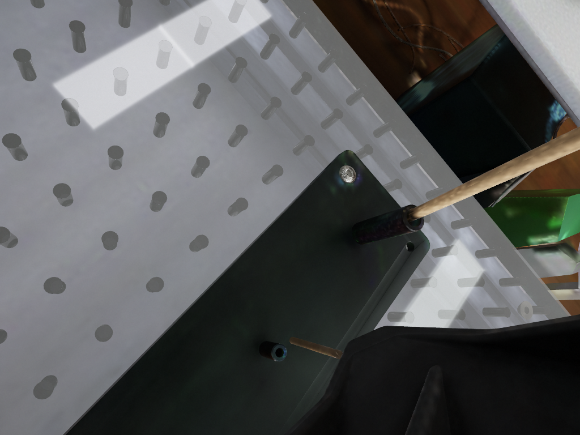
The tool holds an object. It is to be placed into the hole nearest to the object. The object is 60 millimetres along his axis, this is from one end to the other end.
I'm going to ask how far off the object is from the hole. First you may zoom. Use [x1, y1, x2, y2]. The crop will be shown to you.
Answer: [230, 290, 330, 390]
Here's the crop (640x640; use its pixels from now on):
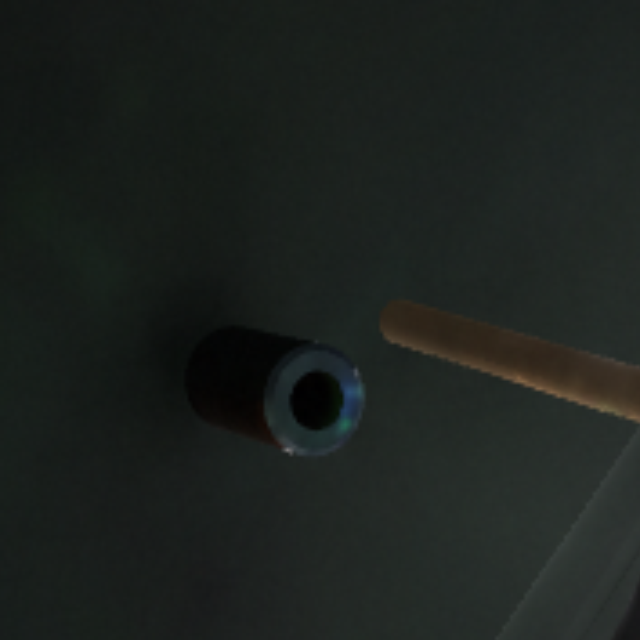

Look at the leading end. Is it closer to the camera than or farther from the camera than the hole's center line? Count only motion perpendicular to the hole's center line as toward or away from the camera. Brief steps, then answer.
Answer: Leading end at (396, 320), hole at (316, 400)
Gap along the axis ≈ 15.7 mm
Pushed straight in, it lands at (290, 300)
Its miss has a component of 46.3 px closer to the camera
Scale that way ≈ 15.51 px/mm
Offset = 46.3 / 15.51 = 3.0 mm
Answer: Closer

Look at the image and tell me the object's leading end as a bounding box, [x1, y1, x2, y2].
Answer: [377, 298, 415, 341]

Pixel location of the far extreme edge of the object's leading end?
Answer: (415, 324)

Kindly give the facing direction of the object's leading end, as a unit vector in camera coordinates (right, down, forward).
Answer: [-0.40, 0.15, 0.90]

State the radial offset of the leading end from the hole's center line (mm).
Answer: 6.0 mm
